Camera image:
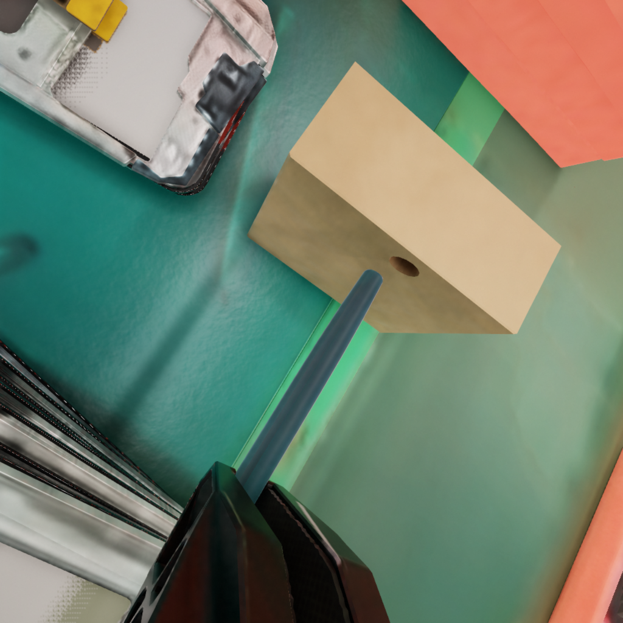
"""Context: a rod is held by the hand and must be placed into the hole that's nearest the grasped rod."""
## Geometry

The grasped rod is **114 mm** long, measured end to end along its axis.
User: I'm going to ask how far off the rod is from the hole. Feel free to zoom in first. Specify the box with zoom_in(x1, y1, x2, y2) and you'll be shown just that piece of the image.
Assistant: zoom_in(270, 180, 490, 400)
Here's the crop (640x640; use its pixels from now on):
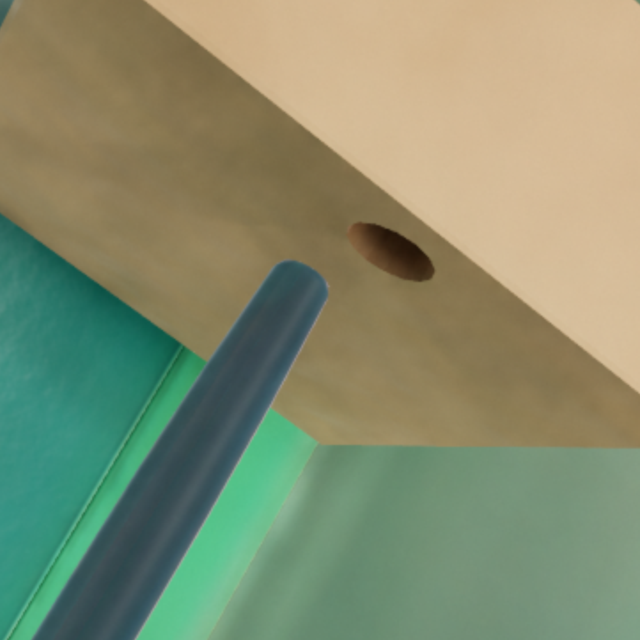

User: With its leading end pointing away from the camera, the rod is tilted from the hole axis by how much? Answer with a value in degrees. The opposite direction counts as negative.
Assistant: 0

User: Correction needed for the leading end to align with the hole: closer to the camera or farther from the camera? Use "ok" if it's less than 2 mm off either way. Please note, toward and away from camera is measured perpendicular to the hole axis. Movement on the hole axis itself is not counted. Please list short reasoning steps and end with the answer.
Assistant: Leading end at (307, 271), hole at (390, 252)
Gap along the axis ≈ 7.0 mm
Pushed straight in, it lands at (349, 203)
Its miss has a component of 22.2 px closer to the camera
Scale that way ≈ 4.96 px/mm
Offset = 22.2 / 4.96 = 4.5 mm
Final answer: farther

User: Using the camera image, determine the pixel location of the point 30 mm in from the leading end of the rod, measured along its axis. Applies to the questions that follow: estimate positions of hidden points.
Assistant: (116, 586)

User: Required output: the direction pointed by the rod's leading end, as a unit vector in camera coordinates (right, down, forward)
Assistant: [0.52, -0.83, 0.20]

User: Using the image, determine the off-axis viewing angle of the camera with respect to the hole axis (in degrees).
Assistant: 66°
